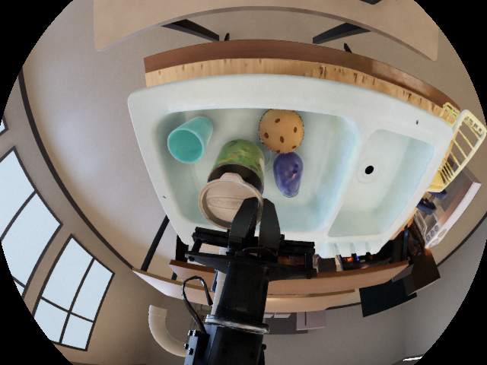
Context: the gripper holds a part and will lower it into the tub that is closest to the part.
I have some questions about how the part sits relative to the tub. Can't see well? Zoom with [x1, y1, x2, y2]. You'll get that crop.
[180, 160, 280, 260]
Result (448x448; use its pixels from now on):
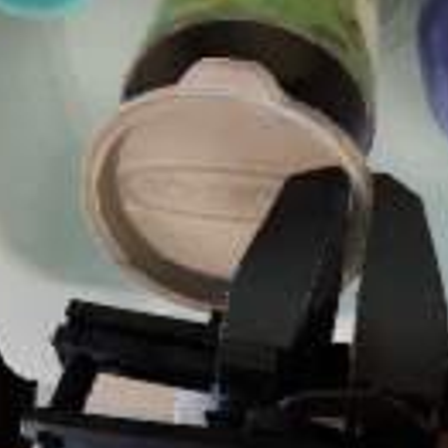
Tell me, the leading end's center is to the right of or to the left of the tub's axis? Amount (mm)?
Right, 0.7 mm
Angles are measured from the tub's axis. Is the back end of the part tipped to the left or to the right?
left
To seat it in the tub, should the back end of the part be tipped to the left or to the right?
right
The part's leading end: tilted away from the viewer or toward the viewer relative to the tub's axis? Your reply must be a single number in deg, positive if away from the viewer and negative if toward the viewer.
8.8
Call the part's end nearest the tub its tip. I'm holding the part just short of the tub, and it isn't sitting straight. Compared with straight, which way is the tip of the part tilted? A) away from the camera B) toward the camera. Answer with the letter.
A
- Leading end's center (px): (233, 187)
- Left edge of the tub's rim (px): (127, 94)
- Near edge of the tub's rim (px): (269, 23)
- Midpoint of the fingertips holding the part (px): (359, 208)
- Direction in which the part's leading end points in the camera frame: [0.14, -0.50, 0.86]
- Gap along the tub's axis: 22.1 mm
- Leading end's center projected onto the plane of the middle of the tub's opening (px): (248, 123)
